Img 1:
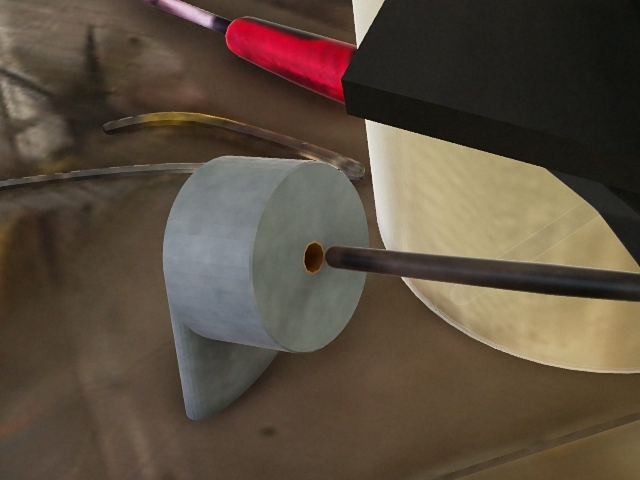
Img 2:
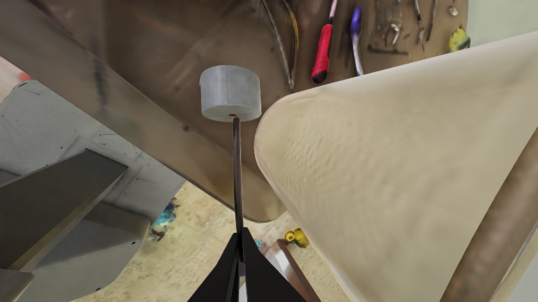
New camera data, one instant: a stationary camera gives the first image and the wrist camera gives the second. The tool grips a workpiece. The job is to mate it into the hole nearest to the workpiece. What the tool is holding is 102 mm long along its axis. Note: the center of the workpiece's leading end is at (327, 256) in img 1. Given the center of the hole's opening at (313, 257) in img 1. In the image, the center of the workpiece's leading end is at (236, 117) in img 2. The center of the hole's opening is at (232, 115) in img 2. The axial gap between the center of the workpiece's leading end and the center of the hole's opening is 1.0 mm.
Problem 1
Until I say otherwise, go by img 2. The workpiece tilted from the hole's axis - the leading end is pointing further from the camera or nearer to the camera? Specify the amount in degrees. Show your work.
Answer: If it were straight, the workpiece would be seen about 75° from end-on
It's seen about 73° from end-on
Its back end leans 75 - 73 = 2° nearer to the camera, so its leading end points further from the camera
Answer: Further, 2 degrees
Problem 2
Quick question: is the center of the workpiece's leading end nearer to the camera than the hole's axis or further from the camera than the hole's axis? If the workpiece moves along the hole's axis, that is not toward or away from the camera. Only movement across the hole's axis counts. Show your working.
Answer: Img 2: leading end at (236, 117), hole at (232, 115)
Img 1: leading end at (327, 256), hole at (313, 257)
Let g be the gap along the axis, d the offset away from img 2's camera, and s the offset to the right in img 2
s ≈ 2.4 mm
In img 2 it looks 1.6 mm out along the axis: 0.96 g + 0.28 d = 1.6
In img 1 it looks -0.6 mm across the axis (down is positive): 0.59 d - 0.81 s = -0.6
Solving: g = 1.0 mm, d = 2.3 mm
Answer: Further
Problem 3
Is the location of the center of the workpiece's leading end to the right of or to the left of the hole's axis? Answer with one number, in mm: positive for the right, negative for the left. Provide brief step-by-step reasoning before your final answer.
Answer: Leading end at (236, 117), hole at (232, 115)
Gap along the axis ≈ 1.0 mm
Pushed straight in, it lands at (236, 116)
Its miss has a component of 3.4 px to the right
Scale that way ≈ 1.4 px/mm
Offset = 3.4 / 1.4 = 2.4 mm
Answer: 2.4
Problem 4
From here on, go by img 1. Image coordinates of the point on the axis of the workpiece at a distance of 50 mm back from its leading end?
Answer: (531, 275)
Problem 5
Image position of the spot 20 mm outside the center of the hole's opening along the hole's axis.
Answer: (391, 266)
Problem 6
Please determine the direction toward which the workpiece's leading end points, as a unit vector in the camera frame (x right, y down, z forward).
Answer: [-0.78, -0.07, 0.62]
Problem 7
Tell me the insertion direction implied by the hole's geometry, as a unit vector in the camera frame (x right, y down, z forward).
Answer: [-0.79, -0.08, 0.60]
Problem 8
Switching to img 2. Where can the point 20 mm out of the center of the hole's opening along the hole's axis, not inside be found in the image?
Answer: (233, 142)
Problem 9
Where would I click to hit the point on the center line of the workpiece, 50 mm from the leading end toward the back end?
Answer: (239, 186)
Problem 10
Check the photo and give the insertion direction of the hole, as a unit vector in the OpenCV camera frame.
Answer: [-0.05, -1.00, 0.06]
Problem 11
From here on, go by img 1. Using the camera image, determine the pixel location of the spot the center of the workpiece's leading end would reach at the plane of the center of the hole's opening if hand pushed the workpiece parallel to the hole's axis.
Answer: (323, 255)
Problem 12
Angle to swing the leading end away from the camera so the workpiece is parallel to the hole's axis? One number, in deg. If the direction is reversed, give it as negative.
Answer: -1
